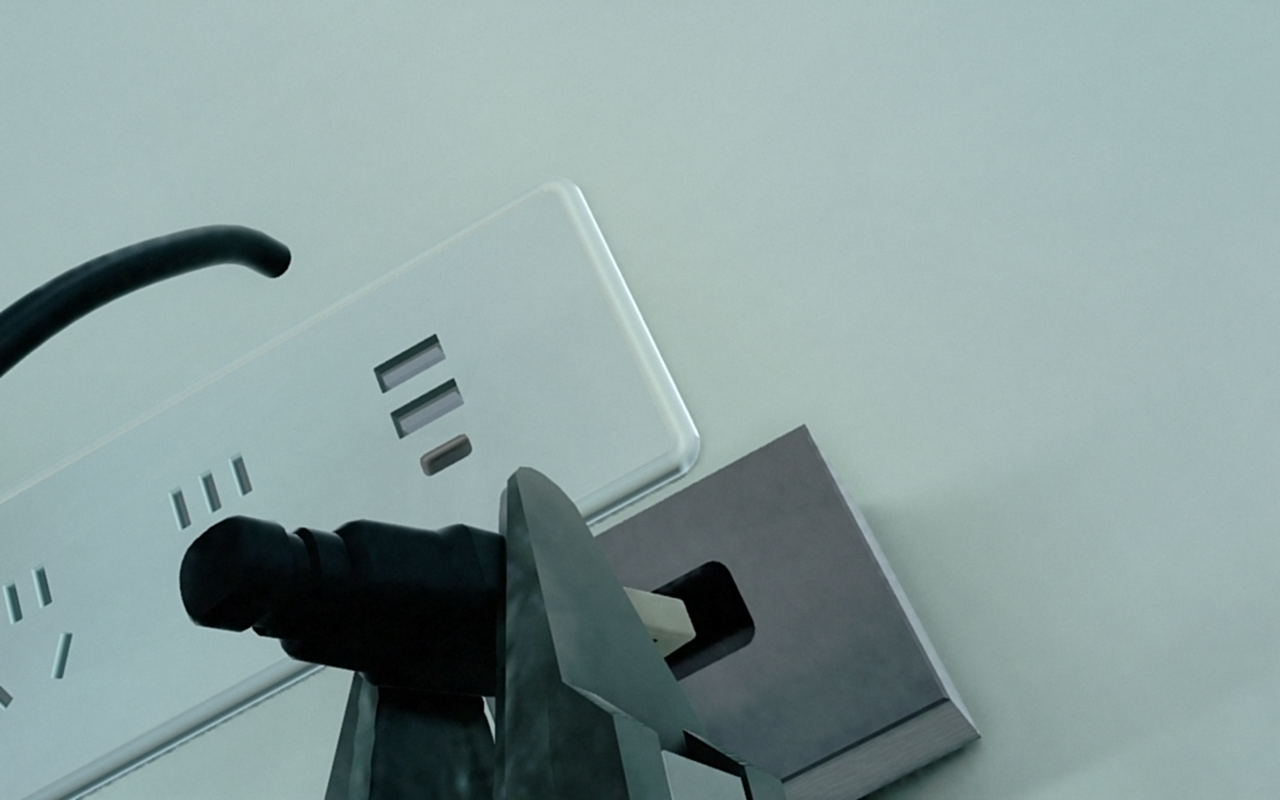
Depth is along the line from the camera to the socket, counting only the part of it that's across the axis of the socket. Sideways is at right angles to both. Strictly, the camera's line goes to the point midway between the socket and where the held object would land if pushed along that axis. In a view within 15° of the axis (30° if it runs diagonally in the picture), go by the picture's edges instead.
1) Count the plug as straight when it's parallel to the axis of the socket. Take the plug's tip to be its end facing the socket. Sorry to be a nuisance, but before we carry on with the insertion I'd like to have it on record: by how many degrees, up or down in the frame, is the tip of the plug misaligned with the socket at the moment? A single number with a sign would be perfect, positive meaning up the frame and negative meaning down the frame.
+12.0°
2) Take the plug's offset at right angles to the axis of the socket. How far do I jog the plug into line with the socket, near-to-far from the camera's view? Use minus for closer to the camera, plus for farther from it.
+7 mm
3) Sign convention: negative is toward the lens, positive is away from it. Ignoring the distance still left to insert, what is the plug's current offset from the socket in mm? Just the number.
-7
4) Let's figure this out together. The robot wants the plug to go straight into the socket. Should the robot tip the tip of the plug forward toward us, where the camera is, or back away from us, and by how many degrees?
Back away from us, 16.1 degrees.
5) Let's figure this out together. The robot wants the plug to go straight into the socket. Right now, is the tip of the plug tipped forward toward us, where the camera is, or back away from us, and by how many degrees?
Forward toward us, 16.1 degrees.
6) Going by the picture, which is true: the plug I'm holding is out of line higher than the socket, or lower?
lower
